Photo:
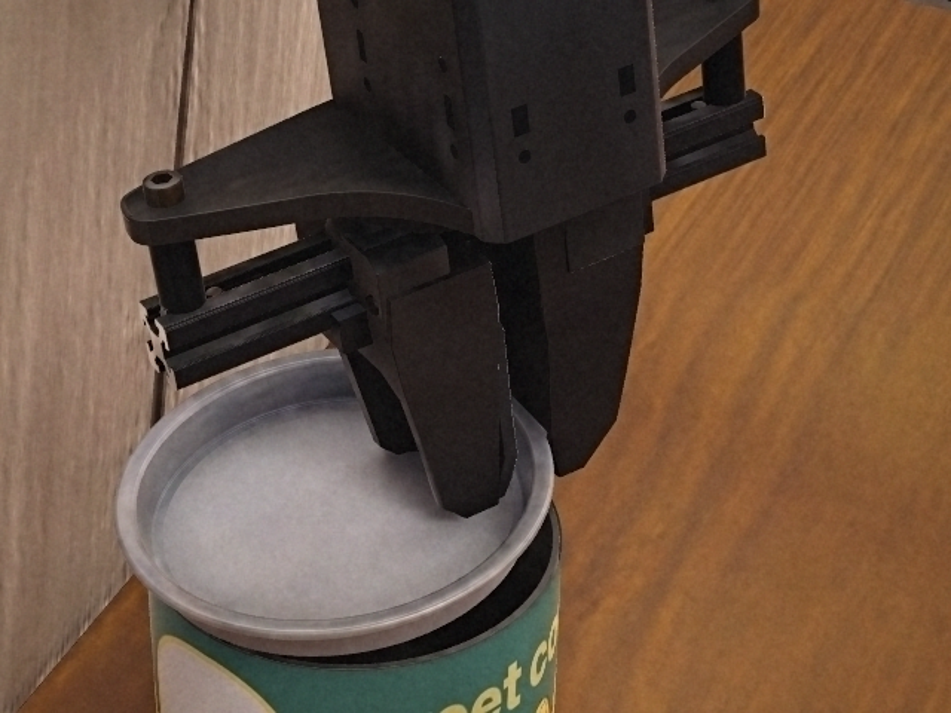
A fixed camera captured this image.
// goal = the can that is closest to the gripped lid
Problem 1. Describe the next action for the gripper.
Swing the gripped lid's top 6° to the right, pivoting on its leading end. Move the gripped lid 2.3 mm to the right and 4.0 mm further from the camera. Then guide it straight in.
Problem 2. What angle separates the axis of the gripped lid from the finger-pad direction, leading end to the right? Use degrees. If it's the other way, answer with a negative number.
1
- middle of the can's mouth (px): (354, 534)
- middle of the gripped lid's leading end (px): (339, 523)
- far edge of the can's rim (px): (352, 414)
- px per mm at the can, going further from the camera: 4.1
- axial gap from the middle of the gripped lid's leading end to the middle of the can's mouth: 5.6 mm
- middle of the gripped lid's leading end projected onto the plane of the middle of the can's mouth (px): (339, 551)
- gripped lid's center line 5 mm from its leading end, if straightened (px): (338, 497)
